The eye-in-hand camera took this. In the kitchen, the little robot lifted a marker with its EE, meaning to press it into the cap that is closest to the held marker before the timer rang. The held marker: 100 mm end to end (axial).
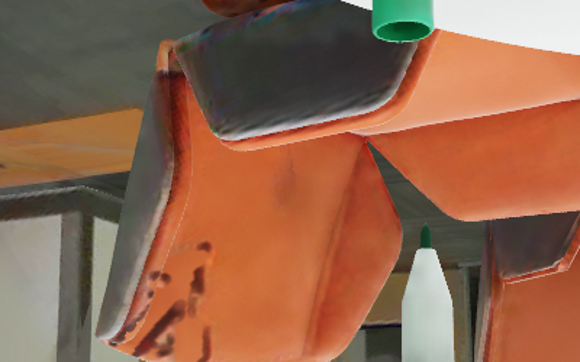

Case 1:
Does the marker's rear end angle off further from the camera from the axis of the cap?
no
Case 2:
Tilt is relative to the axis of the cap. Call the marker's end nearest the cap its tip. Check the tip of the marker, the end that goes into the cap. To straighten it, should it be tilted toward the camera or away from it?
Toward the camera
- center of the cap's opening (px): (403, 31)
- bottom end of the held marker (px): (425, 221)
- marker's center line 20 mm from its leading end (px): (427, 338)
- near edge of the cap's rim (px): (402, 21)
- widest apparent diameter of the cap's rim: 54 px
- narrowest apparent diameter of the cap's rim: 20 px
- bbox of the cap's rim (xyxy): [376, 21, 430, 41]
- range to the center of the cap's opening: 19.2 cm
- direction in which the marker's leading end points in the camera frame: [0.02, -0.97, 0.24]
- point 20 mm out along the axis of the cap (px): (404, 141)
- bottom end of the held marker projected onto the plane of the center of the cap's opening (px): (422, 31)
